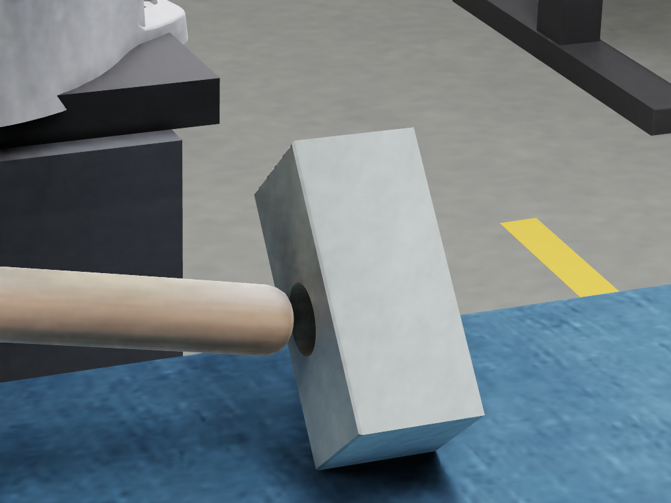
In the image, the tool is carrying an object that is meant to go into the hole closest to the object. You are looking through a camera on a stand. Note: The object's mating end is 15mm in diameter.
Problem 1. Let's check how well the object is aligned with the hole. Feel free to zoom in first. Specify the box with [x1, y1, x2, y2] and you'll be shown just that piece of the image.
[60, 123, 440, 503]
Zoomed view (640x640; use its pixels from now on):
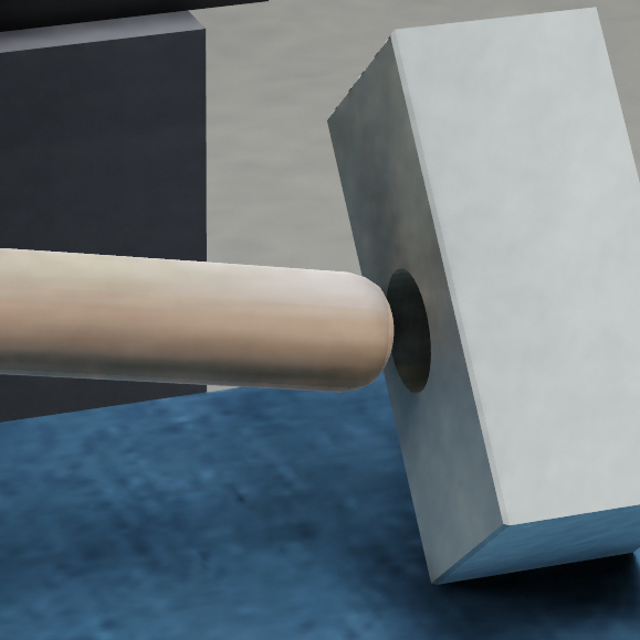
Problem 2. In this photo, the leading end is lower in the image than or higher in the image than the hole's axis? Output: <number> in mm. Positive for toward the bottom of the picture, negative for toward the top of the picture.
0.0
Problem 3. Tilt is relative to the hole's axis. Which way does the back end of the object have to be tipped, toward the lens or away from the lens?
Away from the lens
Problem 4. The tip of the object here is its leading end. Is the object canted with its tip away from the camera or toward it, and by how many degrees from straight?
Tip away from the camera, 5°
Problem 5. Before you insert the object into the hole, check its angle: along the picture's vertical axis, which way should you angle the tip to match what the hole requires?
Up
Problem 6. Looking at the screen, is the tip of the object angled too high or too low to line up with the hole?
Too low
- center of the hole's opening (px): [408, 331]
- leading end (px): [381, 334]
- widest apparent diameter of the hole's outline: 126 px
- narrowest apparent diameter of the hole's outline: 41 px
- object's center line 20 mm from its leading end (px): [228, 325]
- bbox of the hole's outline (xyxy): [386, 268, 430, 393]
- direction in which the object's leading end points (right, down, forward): [0.91, 0.07, 0.41]
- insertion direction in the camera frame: [0.93, -0.12, 0.34]
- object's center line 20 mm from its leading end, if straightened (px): [226, 356]
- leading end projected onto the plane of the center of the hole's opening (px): [408, 330]
